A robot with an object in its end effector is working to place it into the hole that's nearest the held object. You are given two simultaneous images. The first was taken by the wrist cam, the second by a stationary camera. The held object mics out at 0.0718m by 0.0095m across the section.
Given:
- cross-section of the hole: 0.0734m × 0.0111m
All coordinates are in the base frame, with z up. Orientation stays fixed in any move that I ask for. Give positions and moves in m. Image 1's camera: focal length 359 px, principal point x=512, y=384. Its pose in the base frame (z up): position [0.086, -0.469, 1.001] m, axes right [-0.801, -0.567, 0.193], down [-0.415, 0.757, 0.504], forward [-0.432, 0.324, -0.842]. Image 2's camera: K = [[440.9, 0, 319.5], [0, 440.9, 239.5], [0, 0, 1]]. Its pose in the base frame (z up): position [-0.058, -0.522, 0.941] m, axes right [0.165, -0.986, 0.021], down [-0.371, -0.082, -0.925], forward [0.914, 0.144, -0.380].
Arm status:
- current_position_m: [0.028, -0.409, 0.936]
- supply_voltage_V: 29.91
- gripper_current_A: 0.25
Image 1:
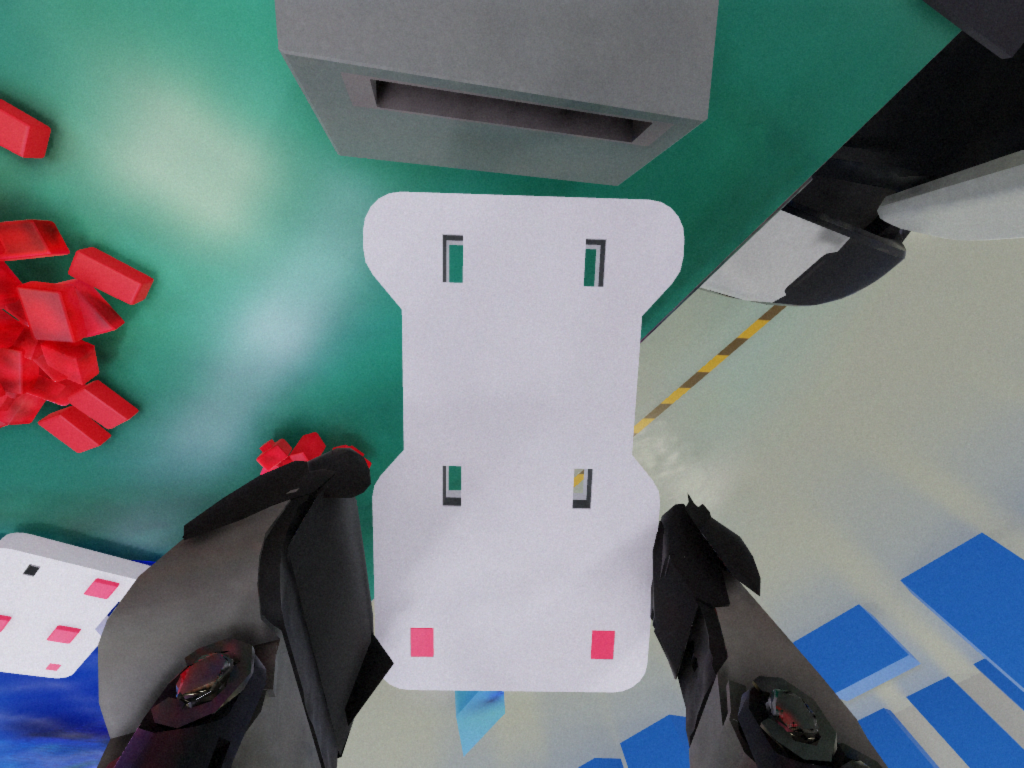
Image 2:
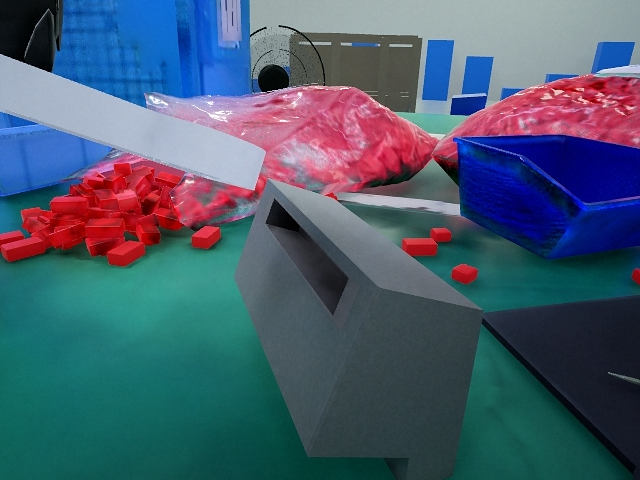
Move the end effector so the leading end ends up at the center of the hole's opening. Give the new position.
[0.036, -0.427, 0.910]
